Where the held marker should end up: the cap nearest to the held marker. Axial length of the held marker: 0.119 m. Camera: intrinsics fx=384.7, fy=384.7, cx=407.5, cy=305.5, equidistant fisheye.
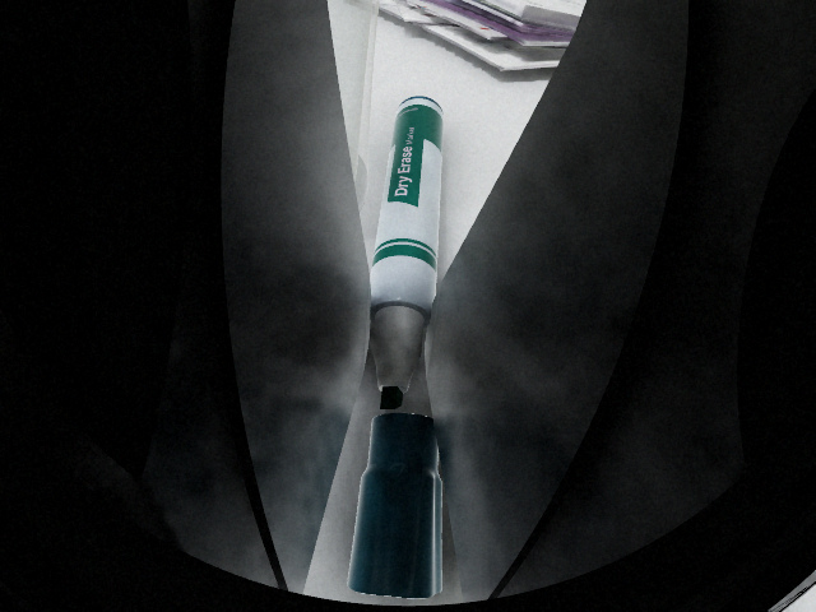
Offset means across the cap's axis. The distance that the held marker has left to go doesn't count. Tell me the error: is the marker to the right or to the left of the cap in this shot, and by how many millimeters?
To the left, 3.5 millimeters
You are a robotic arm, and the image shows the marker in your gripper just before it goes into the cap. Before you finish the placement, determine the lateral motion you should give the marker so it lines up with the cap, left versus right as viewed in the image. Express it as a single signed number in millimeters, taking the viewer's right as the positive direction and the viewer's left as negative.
+3.5 mm
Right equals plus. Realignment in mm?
3.5 mm
